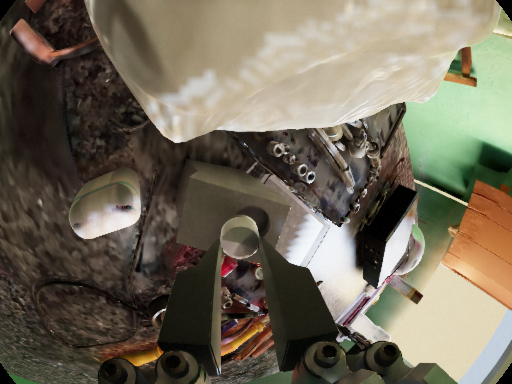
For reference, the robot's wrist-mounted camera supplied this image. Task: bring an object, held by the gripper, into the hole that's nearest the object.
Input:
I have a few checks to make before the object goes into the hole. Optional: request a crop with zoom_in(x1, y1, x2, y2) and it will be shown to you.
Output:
zoom_in(190, 170, 290, 270)
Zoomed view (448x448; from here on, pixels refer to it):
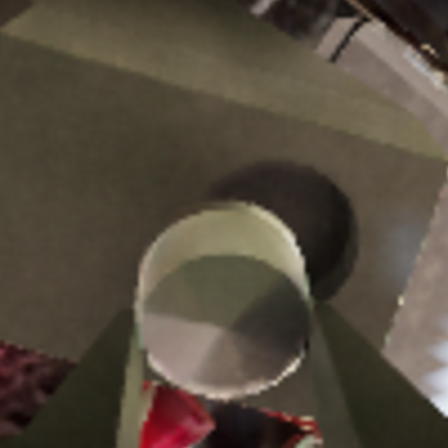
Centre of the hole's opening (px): (274, 243)
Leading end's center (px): (221, 271)
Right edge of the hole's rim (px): (360, 234)
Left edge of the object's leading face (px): (140, 279)
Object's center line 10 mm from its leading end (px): (224, 316)
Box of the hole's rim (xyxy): [188, 161, 359, 319]
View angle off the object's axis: 27.8°
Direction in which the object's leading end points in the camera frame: [-0.10, -0.30, 0.95]
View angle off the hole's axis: 22.2°
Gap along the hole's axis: 18.5 mm
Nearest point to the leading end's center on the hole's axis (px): (284, 303)
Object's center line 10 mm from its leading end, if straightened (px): (222, 310)

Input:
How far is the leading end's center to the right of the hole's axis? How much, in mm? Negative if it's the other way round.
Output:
-6.7

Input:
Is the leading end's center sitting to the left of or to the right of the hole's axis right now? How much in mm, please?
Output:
6.7 mm left

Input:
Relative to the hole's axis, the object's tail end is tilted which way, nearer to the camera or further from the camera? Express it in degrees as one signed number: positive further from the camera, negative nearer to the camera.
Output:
4.2

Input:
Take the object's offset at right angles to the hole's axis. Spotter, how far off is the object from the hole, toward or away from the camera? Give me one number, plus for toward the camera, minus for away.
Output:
+4.7 mm

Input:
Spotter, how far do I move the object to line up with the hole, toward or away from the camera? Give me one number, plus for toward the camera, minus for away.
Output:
-4.7 mm
